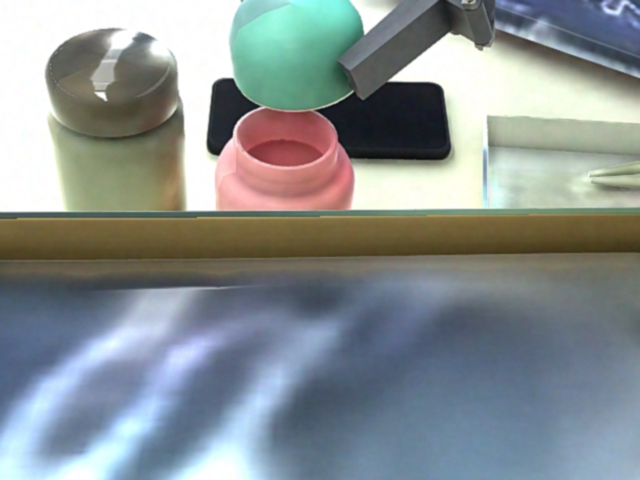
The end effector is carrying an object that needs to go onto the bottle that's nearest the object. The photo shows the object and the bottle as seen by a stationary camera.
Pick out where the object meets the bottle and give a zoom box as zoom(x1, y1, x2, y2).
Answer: zoom(140, 0, 420, 280)
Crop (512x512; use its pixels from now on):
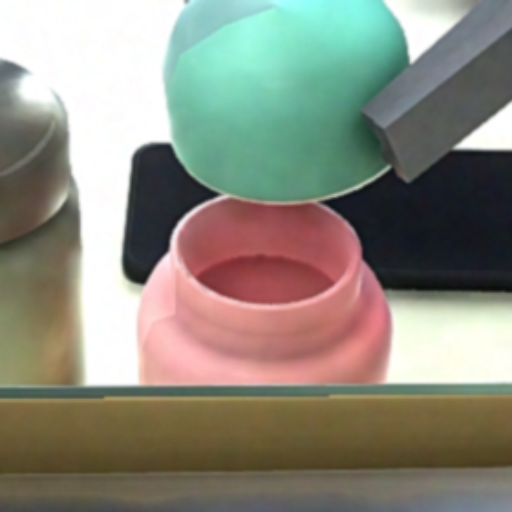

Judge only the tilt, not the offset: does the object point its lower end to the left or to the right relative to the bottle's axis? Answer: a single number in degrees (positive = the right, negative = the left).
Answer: 7.7

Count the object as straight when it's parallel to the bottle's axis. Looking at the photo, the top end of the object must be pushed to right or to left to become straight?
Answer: right

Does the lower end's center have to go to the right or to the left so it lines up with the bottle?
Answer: Left

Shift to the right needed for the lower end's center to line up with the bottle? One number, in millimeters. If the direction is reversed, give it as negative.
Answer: -7.3

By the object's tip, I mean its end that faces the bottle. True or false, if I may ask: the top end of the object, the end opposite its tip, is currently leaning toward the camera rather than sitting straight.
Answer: True

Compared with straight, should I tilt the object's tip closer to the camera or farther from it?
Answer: Closer to the camera.

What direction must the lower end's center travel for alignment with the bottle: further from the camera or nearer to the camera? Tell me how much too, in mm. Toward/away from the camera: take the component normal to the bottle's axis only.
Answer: Nearer, 25.9 mm

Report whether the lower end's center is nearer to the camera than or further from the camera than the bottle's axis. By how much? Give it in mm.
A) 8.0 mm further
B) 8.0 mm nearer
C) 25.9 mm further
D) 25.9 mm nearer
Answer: C

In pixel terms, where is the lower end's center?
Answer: (293, 127)

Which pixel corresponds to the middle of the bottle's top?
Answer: (265, 249)

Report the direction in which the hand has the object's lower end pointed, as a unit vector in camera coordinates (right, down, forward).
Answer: [0.10, 0.71, 0.69]

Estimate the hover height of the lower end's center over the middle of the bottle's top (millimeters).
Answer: 24.5 mm

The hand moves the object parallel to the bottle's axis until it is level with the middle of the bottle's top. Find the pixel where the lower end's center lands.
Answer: (291, 196)
